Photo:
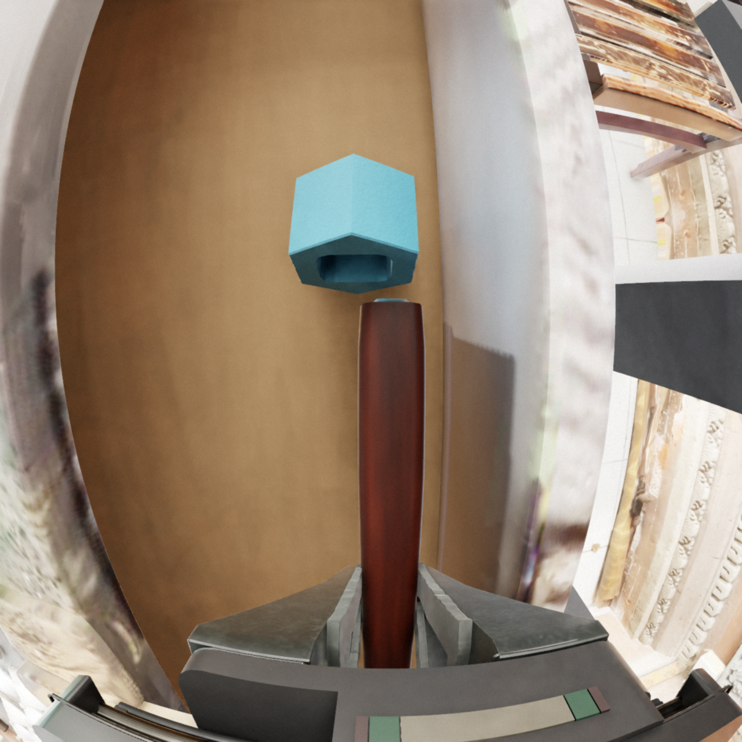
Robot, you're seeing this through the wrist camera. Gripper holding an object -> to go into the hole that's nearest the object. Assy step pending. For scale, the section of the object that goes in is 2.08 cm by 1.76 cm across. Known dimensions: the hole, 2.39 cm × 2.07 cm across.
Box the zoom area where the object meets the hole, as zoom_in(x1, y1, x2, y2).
zoom_in(200, 160, 590, 550)
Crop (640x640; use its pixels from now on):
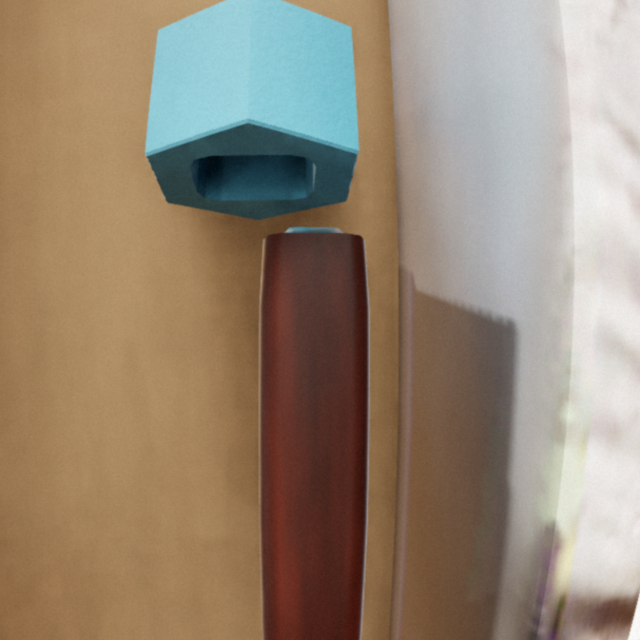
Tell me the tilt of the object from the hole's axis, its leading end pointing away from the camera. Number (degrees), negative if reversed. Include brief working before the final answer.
If it were straight, the object would be seen about 70° from end-on
It's seen about 69° from end-on
Its tail end leans 70 - 69 = 1° towards the camera, so its leading end points away from the camera
=> +1
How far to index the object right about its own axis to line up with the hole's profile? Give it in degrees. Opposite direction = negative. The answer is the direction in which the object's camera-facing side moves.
+1
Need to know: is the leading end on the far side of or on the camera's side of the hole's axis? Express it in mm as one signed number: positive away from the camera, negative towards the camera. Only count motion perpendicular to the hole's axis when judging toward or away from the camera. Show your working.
Leading end at (313, 233), hole at (253, 179)
Gap along the axis ≈ 8.4 mm
Pushed straight in, it lands at (312, 196)
Its miss has a component of 17.2 px away from the camera
Scale that way ≈ 2.03 px/mm
Offset = 17.2 / 2.03 = 8.5 mm
=> +8.5
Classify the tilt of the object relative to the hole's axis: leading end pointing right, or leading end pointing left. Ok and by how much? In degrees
Right, 1 degree
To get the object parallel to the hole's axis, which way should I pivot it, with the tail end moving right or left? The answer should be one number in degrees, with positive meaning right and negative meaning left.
+1
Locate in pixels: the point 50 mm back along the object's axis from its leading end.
(312, 483)
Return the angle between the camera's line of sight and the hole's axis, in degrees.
65 degrees
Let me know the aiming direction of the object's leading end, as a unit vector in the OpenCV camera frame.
[0.01, -0.98, 0.18]
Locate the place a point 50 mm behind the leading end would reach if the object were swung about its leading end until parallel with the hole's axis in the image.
(315, 483)
